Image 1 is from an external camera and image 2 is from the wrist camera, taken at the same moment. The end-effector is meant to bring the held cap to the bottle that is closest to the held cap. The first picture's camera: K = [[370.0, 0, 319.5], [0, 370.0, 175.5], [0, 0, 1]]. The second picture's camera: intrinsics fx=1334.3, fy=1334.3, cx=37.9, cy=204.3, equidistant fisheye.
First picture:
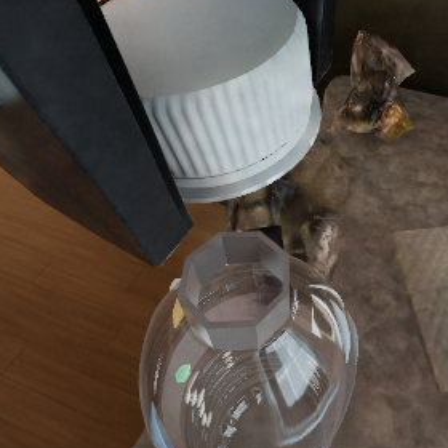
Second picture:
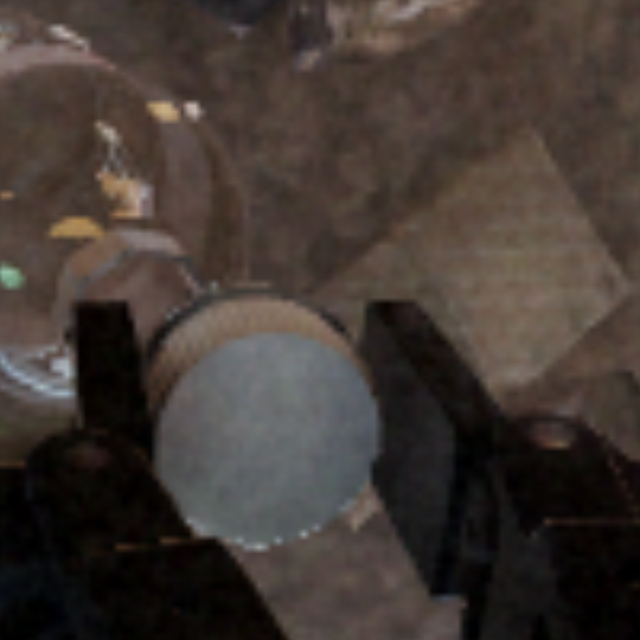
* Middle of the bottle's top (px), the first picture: (236, 274)
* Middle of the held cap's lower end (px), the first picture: (220, 120)
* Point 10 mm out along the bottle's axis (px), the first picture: (230, 248)
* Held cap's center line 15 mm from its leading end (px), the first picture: (187, 29)
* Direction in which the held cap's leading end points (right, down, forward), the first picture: [0.05, 0.62, 0.78]
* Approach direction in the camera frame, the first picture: [-0.06, 0.70, 0.71]
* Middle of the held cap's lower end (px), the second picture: (247, 398)
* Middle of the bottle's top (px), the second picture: (142, 321)
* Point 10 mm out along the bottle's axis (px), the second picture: (159, 342)
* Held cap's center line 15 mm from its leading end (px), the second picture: (268, 440)
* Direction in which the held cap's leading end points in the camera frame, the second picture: [-0.02, -0.19, 0.98]
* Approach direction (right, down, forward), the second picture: [-0.16, -0.23, 0.96]
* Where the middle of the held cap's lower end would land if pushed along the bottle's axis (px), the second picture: (172, 309)
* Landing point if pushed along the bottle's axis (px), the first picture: (242, 255)

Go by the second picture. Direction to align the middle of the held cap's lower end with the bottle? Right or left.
Left

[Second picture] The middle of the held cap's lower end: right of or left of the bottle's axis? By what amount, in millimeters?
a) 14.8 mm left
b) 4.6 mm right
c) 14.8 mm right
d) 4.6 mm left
b

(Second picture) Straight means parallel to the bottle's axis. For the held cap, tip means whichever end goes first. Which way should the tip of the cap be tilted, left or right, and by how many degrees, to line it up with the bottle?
Left, 8 degrees

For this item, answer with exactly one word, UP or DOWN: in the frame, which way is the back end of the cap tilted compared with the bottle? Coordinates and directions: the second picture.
UP

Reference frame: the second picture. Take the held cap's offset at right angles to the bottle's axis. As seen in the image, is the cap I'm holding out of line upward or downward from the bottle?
upward

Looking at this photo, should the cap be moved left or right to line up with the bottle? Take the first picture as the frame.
It should be moved left.

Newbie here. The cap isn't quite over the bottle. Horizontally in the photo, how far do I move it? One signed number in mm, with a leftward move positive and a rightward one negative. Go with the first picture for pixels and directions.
+2.2 mm
